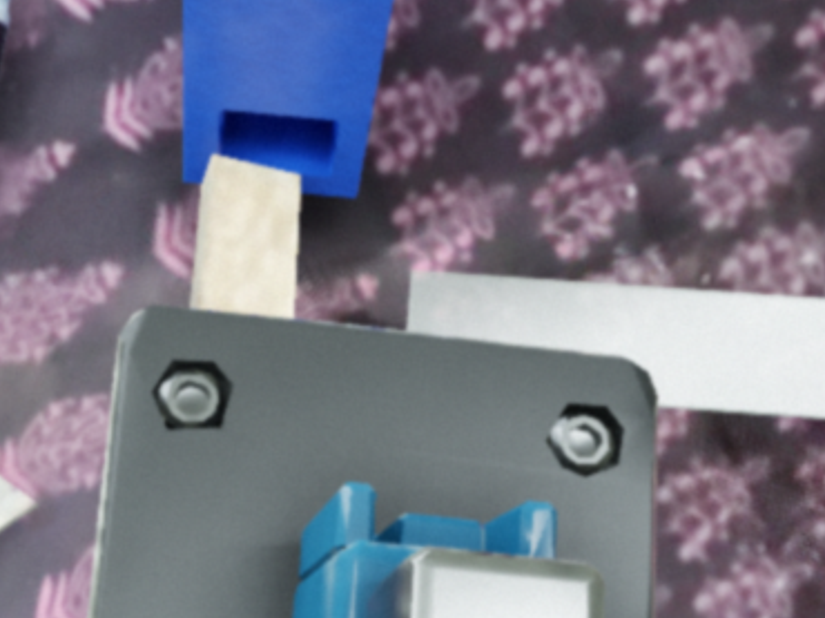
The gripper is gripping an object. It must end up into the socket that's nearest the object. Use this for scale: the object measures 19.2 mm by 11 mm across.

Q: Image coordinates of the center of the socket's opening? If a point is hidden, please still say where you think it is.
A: (277, 144)
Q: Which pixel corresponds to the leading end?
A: (250, 180)
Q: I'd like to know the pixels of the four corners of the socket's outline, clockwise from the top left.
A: (219, 109), (340, 120), (331, 177), (217, 166)
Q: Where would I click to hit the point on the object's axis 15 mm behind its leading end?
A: (246, 236)
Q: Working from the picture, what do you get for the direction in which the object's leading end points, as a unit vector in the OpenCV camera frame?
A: [0.06, -0.91, 0.42]
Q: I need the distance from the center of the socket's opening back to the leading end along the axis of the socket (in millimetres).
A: 3
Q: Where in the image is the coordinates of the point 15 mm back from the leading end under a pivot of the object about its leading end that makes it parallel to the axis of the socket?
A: (245, 237)
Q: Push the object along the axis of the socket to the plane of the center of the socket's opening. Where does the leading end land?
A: (251, 170)
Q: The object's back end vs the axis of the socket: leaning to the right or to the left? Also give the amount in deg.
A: 1° right
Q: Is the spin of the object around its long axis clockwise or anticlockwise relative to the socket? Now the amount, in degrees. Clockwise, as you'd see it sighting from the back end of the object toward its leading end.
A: 12° clockwise
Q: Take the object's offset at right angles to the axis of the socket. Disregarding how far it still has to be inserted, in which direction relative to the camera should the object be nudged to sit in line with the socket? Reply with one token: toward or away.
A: toward
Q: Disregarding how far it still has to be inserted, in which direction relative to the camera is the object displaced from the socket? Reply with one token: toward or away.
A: away
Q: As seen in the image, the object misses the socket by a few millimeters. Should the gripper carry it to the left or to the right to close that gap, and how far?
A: To the right, 5 mm
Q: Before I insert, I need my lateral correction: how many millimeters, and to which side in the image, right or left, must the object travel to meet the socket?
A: 5 mm, right
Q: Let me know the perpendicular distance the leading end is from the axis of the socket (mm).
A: 9
